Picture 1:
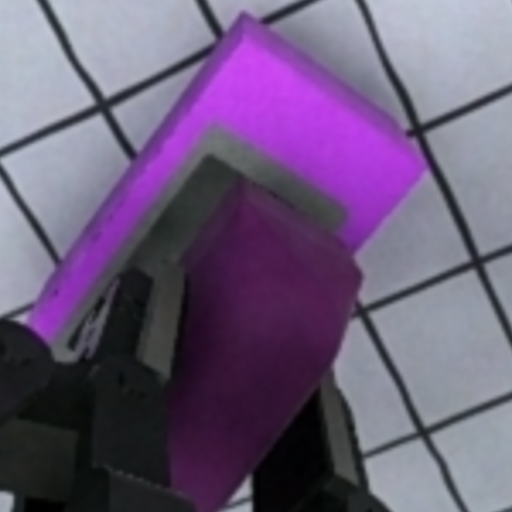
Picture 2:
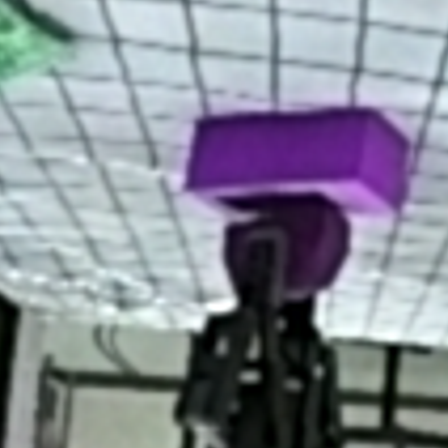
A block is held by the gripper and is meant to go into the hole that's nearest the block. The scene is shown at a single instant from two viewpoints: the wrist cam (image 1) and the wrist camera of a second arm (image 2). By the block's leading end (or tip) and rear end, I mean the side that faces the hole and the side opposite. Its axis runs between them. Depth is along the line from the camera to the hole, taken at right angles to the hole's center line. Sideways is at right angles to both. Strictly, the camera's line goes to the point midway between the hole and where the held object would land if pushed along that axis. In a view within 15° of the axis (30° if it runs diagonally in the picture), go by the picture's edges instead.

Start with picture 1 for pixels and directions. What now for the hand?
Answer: Swing the block's rear end 4° left and 6° to the far side, pivoting on its leading end. Move the block 7.8 mm left and 1.5 mm to the near side. Then guide it straight in.
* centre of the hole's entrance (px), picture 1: (188, 287)
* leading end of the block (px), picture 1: (218, 314)
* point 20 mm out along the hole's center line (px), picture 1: (181, 336)
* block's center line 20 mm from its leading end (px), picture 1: (223, 360)
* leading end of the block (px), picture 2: (287, 222)
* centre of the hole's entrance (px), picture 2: (278, 202)
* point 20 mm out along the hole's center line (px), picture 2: (272, 241)
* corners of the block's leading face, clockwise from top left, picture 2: (221, 224), (326, 202), (353, 220), (251, 240)
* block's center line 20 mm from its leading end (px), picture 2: (286, 260)
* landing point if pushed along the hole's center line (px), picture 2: (289, 206)
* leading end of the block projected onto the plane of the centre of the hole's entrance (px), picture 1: (219, 296)
